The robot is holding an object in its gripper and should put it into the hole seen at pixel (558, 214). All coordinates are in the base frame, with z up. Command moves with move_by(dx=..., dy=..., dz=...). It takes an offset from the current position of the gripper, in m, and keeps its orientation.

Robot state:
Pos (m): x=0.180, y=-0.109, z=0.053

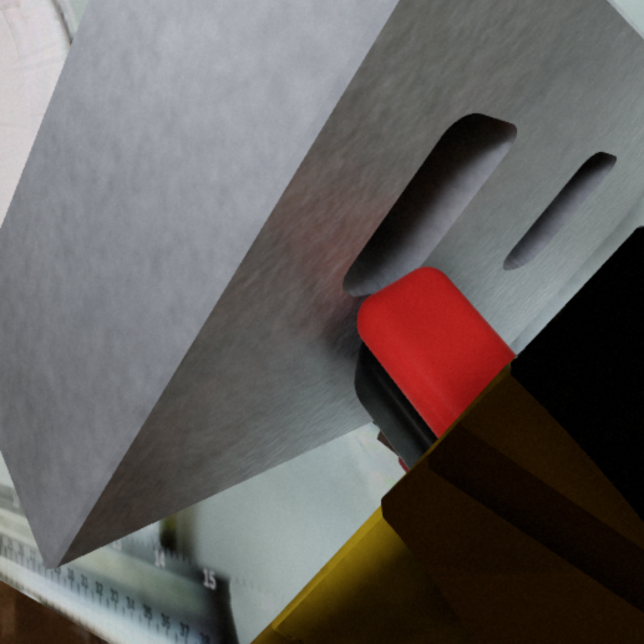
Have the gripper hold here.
move_by(dx=0.000, dy=0.000, dz=0.000)
